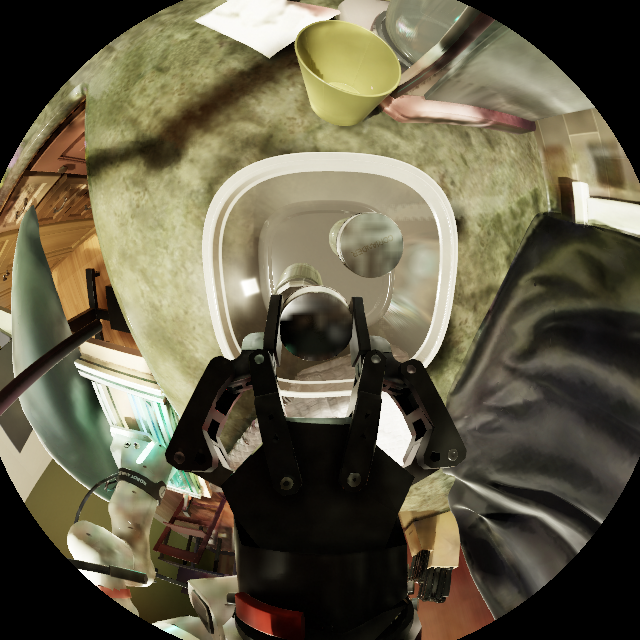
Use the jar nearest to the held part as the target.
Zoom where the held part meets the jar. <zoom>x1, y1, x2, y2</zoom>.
<zoom>240, 260, 370, 390</zoom>
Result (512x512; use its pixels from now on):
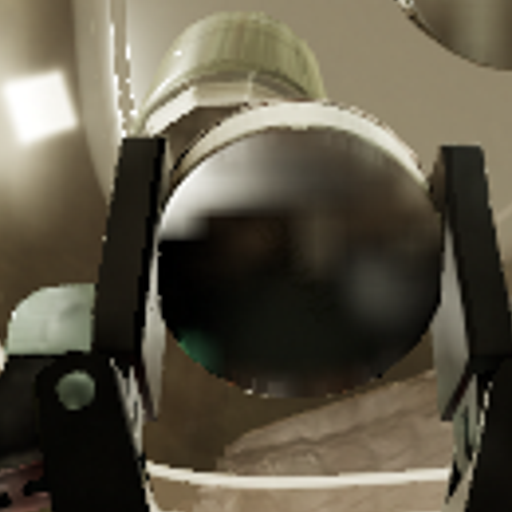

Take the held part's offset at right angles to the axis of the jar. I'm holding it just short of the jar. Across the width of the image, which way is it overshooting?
To the right.
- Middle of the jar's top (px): (229, 199)
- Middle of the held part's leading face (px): (297, 236)
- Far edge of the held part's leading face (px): (296, 361)
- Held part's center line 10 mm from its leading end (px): (298, 260)
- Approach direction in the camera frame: [-0.05, -0.38, 0.92]
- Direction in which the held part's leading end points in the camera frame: [-0.04, -0.35, 0.93]
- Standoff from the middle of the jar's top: 17 mm
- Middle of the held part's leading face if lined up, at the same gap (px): (225, 236)
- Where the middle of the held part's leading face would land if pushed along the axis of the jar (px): (293, 199)
